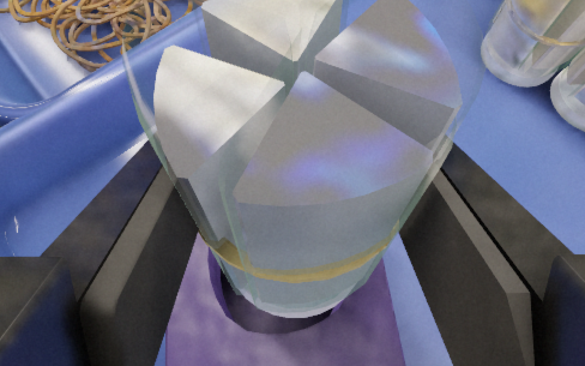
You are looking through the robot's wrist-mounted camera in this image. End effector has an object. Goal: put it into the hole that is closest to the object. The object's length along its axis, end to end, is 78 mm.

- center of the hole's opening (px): (279, 254)
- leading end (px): (294, 245)
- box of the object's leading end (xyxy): [225, 183, 363, 319]
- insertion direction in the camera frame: [-0.01, 0.46, 0.89]
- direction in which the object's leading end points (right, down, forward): [0.01, 0.56, 0.83]
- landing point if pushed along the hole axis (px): (293, 252)
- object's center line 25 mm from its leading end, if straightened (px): (297, 218)
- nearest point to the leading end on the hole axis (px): (279, 247)
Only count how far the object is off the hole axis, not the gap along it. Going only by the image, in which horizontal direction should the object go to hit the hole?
Leftward
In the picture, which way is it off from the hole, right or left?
right
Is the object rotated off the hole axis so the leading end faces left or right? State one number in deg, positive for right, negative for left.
1
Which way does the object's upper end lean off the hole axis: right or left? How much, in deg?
1 degree left
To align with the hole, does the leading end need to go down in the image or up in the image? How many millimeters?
0 mm
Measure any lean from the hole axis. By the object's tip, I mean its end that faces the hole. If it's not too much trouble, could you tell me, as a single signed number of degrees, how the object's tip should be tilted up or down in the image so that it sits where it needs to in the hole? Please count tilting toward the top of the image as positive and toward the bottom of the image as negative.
+7°
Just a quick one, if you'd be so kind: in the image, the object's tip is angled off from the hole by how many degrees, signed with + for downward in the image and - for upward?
+7°
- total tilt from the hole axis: 7 degrees
